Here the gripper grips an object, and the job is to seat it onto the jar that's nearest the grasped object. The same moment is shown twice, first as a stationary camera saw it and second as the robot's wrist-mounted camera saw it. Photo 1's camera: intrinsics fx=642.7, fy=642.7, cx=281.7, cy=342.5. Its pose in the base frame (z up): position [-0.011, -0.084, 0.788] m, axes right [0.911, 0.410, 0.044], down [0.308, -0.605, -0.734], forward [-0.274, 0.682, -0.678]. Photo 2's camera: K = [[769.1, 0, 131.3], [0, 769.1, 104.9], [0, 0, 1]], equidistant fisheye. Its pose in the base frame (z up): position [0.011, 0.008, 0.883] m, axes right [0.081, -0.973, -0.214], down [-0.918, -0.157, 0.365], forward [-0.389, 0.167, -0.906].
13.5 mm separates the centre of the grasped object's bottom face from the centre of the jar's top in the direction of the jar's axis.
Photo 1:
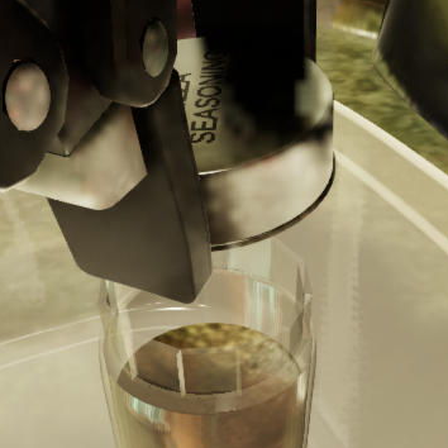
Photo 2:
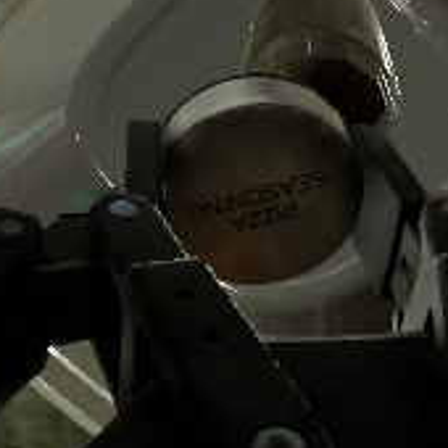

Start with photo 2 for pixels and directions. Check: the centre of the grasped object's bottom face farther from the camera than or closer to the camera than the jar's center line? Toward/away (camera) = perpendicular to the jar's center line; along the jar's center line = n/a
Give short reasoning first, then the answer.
Photo 2: leading end at [253, 166], jar at [316, 127]
Photo 1: leading end at [210, 171], jar at [206, 280]
Let g be the gap along the axis, d the offset away from photo 2's camera, and s the offset to the right in photo 2
s ≈ -13.5 mm
In photo 2 it looks 8.3 mm out along the axis: 0.39 g + 0.92 d + 0.09 s = 8.3
In photo 1 it looks 19.3 mm out along the axis: 0.8 g + 0.26 d - 0.55 s = 19.3
Solving: g = 13.3 mm, d = 4.7 mm
Final answer: farther

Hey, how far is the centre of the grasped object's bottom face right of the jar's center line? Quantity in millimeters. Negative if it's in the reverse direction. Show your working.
Leading end at [253, 166], jar at [316, 127]
Gap along the axis ≈ 13.5 mm
Pushed straight on, it lands at [257, 141]
Its miss has a component of 57.9 px left
Scale that way ≈ 4.29 px/mm
Offset = 57.9 / 4.29 = 13.5 mm
Final answer: -13.5

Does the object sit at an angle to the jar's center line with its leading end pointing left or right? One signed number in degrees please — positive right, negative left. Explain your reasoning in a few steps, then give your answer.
Leading end at [253, 166]
10 mm back along its center line: [257, 190]
If it were straight, that would be at [250, 188]
The difference has a component of 7.6 px right
At about 4.83 px/mm, that's 7.6 / 4.83 = 1.6 mm
Its back end leans asin(1.6 / 10) = 9° that way, so its leading end points left
Final answer: -9

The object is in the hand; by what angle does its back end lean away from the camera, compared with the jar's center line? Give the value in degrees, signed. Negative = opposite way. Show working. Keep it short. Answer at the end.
Leading end at [253, 166]
10 mm back along its center line: [257, 190]
If it were straight, that would be at [250, 188]
The difference has a component of 2.3 px farther from the camera
At about 4.29 px/mm, that's 2.3 / 4.29 = 0.5 mm
Its back end leans asin(0.5 / 10) = 3° that way, so its leading end points closer to the camera
Final answer: 3
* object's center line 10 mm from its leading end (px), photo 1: [202, 120]
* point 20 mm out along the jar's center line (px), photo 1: [201, 177]
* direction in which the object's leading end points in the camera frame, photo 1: [0.06, 0.64, 0.77]
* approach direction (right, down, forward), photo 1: [-0.04, 0.73, 0.68]
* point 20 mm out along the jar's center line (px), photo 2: [317, 165]
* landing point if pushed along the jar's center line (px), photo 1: [212, 235]
